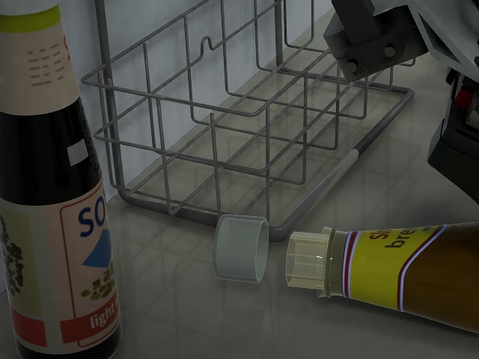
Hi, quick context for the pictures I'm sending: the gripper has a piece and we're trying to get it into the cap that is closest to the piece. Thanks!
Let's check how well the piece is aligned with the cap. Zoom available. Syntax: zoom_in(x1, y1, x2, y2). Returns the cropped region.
zoom_in(229, 109, 479, 359)
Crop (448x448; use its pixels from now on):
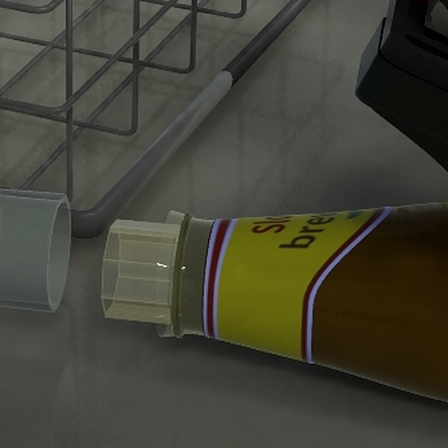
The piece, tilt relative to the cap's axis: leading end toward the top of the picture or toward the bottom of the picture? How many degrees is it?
0°
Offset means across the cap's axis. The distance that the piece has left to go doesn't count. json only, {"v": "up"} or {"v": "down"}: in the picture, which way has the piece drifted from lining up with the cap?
{"v": "down"}
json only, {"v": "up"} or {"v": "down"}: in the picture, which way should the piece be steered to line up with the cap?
{"v": "up"}
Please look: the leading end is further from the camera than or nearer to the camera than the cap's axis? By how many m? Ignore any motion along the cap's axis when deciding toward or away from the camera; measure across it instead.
0.0013 m further
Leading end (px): (110, 268)
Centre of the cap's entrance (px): (59, 253)
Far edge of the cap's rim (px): (68, 254)
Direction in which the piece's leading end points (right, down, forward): [-0.97, -0.08, 0.23]
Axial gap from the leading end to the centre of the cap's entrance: 0.0141 m
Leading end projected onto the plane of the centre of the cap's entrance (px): (59, 262)
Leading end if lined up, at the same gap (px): (111, 258)
